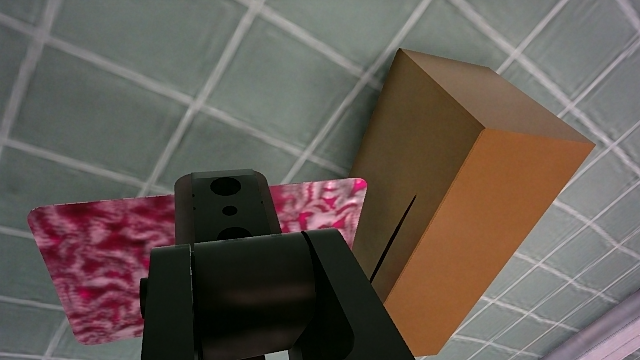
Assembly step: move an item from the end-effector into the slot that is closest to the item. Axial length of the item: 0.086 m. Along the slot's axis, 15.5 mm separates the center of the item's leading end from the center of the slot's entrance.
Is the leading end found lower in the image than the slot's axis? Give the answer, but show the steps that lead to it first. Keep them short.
Leading end at (352,244), slot at (383,255)
Gap along the axis ≈ 15.5 mm
Pushed straight in, it lands at (393,245)
Its miss has a component of 9.6 px toward the top of the picture
Scale that way ≈ 2.88 px/mm
Offset = 9.6 / 2.88 = 3.3 mm
=> No

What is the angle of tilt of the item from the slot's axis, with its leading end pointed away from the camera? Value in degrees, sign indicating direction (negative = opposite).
-5

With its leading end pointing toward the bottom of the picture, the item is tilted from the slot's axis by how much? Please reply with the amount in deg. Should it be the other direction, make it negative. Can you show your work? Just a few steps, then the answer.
Leading end at (352,244)
50 mm back along its center line: (196,267)
If it were straight, that would be at (196,241)
The difference has a component of 25.7 px toward the bottom of the picture
At about 3.49 px/mm, that's 25.7 / 3.49 = 7.4 mm
Its rear end leans asin(7.4 / 50) = 9° that way, so its leading end points toward the top of the picture
=> -9

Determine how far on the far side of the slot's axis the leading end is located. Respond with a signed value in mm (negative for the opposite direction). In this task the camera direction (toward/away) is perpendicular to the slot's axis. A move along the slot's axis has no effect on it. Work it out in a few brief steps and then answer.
Leading end at (352,244), slot at (383,255)
Gap along the axis ≈ 15.5 mm
Pushed straight in, it lands at (393,245)
Its miss has a component of 9.8 px nearer to the camera
Scale that way ≈ 1.47 px/mm
Offset = 9.8 / 1.47 = 6.7 mm
=> -6.7

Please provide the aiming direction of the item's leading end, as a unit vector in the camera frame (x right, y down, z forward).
[0.95, -0.08, 0.30]

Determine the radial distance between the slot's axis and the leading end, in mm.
7.4 mm
